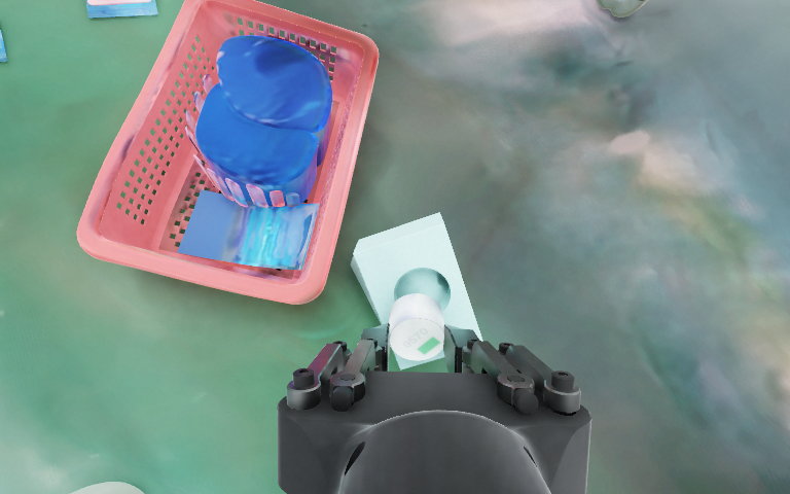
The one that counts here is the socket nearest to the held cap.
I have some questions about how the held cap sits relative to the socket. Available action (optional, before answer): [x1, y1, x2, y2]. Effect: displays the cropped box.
[340, 210, 490, 360]
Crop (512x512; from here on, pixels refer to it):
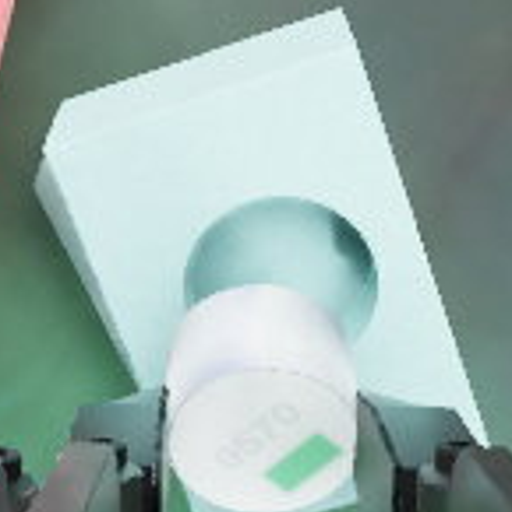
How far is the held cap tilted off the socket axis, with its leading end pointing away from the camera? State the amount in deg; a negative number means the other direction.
-11.6
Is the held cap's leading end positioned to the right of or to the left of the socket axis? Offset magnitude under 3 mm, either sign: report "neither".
left
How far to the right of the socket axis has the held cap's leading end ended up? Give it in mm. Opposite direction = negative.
-4.8
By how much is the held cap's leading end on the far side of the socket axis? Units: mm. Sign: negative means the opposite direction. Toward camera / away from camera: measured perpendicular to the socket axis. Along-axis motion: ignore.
10.1
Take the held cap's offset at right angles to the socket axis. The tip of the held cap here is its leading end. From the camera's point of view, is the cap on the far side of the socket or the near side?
The far side
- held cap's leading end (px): [258, 358]
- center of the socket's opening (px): [280, 287]
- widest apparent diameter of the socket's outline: 196 px
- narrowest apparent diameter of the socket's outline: 178 px
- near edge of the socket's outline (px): [273, 196]
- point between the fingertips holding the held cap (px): [256, 403]
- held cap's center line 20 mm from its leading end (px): [261, 436]
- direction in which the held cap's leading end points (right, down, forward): [0.02, -0.48, 0.88]
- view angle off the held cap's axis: 38.8°
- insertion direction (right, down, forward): [0.03, -0.30, 0.96]
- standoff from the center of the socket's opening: 6.9 mm
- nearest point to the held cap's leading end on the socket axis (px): [282, 304]
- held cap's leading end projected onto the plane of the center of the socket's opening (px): [257, 340]
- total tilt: 11.6°
